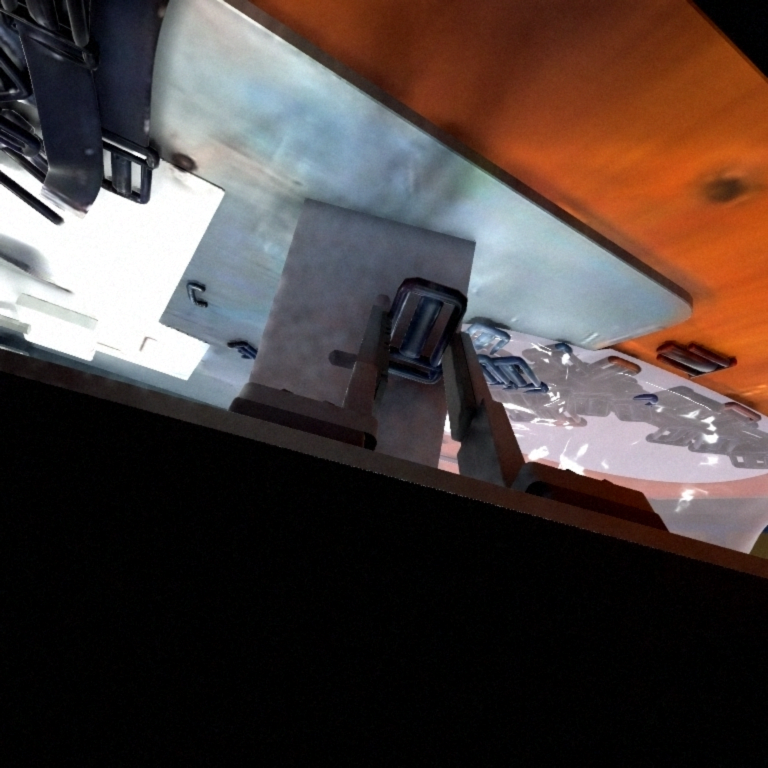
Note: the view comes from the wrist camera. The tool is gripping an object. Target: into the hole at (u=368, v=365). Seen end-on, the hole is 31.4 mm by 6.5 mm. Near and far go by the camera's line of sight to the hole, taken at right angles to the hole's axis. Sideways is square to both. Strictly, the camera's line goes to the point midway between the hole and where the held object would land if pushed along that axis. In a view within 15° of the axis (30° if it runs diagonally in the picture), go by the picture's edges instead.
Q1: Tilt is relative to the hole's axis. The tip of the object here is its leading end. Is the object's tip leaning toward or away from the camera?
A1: It's leaning toward the camera.
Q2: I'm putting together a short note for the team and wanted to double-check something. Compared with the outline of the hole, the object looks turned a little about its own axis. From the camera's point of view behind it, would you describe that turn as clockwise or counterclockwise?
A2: Clockwise
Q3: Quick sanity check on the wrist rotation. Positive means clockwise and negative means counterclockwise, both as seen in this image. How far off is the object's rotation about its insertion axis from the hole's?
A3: 2°
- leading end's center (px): (400, 374)
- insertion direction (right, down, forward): [-0.14, 0.31, 0.94]
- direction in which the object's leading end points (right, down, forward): [-0.26, 0.65, 0.71]
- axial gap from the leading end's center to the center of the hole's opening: 3.6 mm
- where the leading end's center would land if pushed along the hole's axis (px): (398, 377)
